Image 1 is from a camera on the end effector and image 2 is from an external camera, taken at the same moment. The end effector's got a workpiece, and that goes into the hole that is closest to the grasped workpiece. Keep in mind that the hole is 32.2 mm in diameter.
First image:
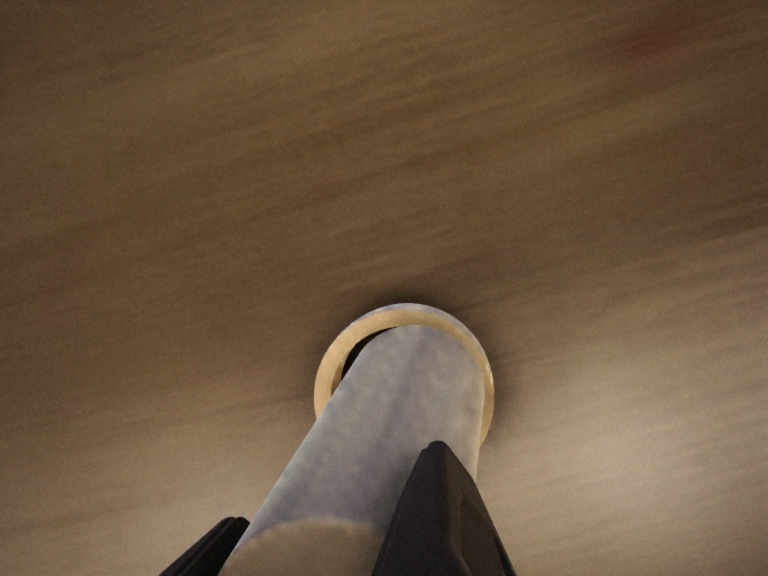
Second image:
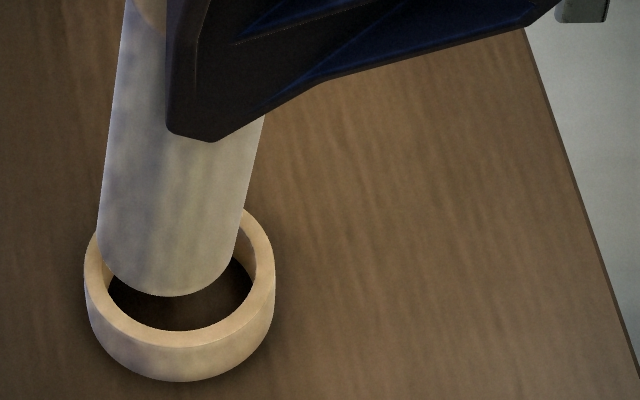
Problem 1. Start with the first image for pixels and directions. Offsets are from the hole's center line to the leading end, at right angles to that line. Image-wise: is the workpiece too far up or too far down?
Too far up
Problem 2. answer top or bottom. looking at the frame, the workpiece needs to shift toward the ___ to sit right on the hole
bottom
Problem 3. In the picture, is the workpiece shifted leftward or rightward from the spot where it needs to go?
It's shifted rightward.
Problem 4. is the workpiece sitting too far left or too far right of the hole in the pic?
too far right
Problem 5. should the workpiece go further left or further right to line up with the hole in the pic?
further left
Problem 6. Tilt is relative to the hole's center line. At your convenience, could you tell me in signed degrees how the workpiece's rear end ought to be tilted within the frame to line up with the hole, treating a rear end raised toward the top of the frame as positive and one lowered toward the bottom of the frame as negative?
+8°
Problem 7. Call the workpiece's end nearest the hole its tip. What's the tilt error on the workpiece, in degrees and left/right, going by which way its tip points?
3° right
